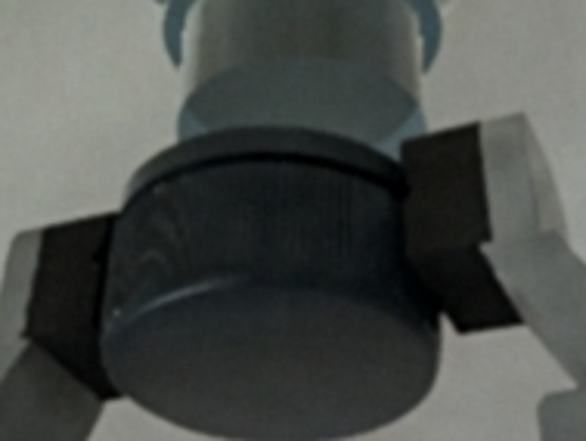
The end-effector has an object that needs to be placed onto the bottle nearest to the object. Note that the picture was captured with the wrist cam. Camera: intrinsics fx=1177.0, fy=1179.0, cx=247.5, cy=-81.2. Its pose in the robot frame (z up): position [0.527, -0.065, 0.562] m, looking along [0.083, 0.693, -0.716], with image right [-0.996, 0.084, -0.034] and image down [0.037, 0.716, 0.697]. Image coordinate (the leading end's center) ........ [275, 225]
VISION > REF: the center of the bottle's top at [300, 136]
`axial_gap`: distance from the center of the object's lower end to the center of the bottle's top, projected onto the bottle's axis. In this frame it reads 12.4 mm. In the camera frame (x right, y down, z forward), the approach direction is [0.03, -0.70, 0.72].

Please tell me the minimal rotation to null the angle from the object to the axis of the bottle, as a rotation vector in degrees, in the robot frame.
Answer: [-2, -1, 0]
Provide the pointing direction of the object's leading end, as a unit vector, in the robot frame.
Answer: [-0.01, 0.04, -1.00]
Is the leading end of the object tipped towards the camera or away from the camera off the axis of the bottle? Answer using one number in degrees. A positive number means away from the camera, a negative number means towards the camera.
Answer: +2.1
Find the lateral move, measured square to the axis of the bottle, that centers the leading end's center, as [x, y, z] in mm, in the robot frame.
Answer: [-3.2, -1.1, 0.0]
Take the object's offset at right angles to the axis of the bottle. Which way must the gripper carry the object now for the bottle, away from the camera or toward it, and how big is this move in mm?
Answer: Toward the camera, 1.3 mm.
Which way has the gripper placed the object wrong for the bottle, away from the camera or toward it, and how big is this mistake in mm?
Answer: Away from the camera, 1.3 mm.
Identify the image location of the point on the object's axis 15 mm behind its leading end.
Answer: [271, 339]
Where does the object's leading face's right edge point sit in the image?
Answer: [435, 230]
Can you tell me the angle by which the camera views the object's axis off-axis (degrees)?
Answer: 56.6°
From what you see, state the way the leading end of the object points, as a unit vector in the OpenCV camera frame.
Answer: [0.05, -0.67, 0.74]
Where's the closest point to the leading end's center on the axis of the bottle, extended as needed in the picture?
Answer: [300, 220]
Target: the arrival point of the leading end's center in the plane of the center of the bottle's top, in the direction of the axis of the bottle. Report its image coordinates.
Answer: [277, 141]
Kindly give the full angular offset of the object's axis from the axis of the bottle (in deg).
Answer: 2.2°
